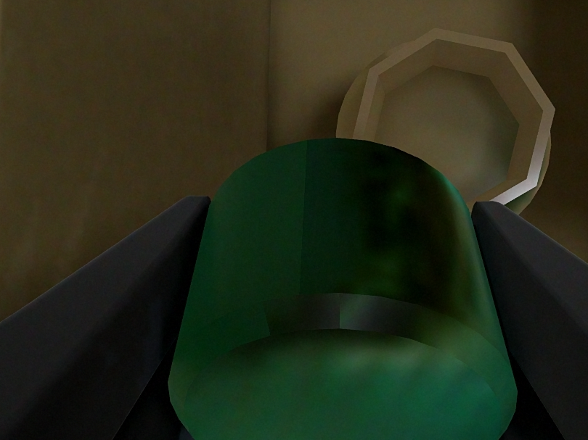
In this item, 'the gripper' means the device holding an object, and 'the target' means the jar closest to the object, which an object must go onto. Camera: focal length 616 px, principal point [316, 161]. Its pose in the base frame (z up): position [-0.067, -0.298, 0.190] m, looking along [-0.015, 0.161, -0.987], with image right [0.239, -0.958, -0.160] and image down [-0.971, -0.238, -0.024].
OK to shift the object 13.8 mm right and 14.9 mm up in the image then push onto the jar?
Not yet. Tilt the object's back end 5° left and 38° up in the image, pivoting on its bottom. Then make that move, and slide it straight on.
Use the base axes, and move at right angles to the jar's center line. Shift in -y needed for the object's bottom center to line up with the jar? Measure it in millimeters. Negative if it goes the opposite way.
+9.8
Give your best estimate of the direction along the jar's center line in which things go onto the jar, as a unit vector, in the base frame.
[0.00, 0.00, -1.00]
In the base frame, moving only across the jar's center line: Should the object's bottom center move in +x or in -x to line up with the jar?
+x
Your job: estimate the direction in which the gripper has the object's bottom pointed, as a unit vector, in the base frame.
[0.58, 0.24, -0.78]
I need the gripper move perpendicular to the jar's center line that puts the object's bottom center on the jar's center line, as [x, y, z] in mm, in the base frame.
[17.8, -9.8, 0.0]
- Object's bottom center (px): [338, 244]
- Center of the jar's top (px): [451, 126]
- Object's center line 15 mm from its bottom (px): [337, 351]
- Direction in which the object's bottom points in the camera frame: [0.04, -0.60, 0.80]
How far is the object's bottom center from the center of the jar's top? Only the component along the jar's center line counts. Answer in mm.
Unclear when looking along the axis: about 3 to 14 mm. A side view would help.
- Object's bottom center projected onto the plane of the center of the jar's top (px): [348, 236]
